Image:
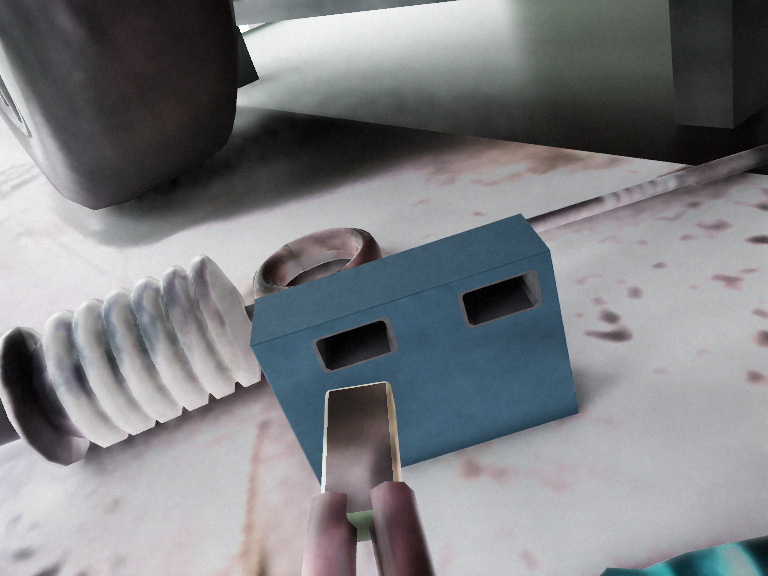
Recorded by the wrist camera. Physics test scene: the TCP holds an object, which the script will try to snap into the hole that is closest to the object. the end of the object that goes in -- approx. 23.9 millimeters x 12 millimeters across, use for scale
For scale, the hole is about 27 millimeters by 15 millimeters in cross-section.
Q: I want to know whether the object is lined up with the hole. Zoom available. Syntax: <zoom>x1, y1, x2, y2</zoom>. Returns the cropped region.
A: <zoom>120, 136, 560, 576</zoom>
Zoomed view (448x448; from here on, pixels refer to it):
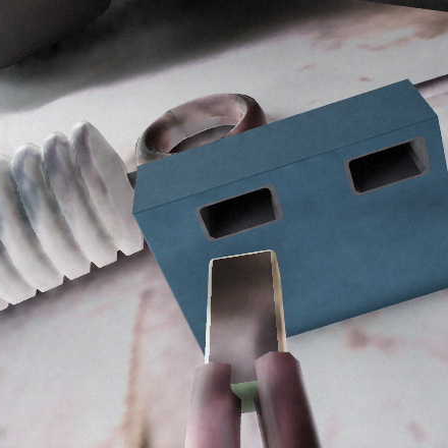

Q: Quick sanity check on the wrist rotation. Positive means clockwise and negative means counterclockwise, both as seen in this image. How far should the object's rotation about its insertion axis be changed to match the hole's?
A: -7°

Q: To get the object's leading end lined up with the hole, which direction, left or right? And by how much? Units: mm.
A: Right, 1.6 mm

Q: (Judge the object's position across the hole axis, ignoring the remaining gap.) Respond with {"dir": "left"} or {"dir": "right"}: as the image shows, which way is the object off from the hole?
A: {"dir": "left"}

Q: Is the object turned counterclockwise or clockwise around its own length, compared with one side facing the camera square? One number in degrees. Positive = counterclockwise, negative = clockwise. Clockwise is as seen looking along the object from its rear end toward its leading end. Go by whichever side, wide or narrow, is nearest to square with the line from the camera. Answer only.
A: 5

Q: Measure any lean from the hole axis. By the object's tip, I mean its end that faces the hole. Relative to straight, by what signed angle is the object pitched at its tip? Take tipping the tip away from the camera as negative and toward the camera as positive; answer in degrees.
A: +2°

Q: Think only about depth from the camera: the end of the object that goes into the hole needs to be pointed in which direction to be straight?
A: Away from the camera
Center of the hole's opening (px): (239, 213)
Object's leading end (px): (242, 264)
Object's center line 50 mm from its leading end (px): (259, 390)
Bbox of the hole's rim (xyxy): [198, 186, 280, 240]
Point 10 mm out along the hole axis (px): (242, 229)
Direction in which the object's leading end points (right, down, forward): [-0.13, -0.52, 0.84]
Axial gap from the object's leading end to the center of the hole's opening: 27.8 mm
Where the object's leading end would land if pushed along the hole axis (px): (235, 216)
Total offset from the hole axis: 2.0 mm
